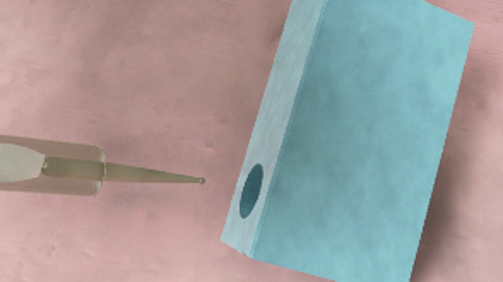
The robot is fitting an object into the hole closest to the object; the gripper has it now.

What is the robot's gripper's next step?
Tilt the object's back end 11 deg toward the top of the picture and 8 deg further from the camera, pivoting on its leading end. Shift the object 0.7 mm toward the top of the picture. Then push it straight in.
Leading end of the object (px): (204, 181)
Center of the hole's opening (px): (250, 190)
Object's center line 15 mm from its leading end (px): (111, 172)
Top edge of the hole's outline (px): (259, 163)
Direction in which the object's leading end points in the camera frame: [0.88, 0.13, 0.46]
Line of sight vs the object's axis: 69 deg
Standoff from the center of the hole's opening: 8.1 mm
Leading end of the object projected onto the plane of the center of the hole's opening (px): (250, 194)
